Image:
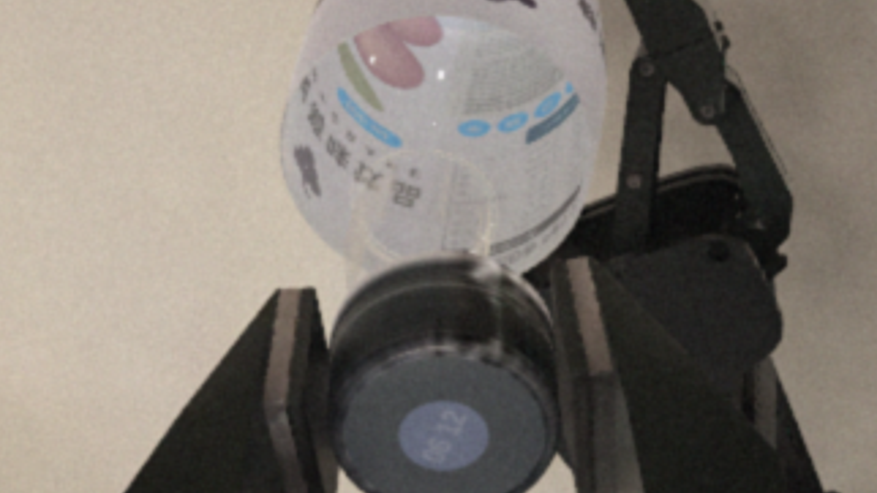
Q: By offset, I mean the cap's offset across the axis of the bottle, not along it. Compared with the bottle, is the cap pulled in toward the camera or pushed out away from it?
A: Pulled in
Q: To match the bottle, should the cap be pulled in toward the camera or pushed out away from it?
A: Pushed out
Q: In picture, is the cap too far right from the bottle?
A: Yes
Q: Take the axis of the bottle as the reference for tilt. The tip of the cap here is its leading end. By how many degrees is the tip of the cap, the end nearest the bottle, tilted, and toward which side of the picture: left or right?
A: 6° to the left
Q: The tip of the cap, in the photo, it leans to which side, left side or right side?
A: left
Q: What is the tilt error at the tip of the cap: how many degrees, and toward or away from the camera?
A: 8° away from the camera
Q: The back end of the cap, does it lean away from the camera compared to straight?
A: No
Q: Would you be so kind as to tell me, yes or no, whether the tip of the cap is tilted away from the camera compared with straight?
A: Yes
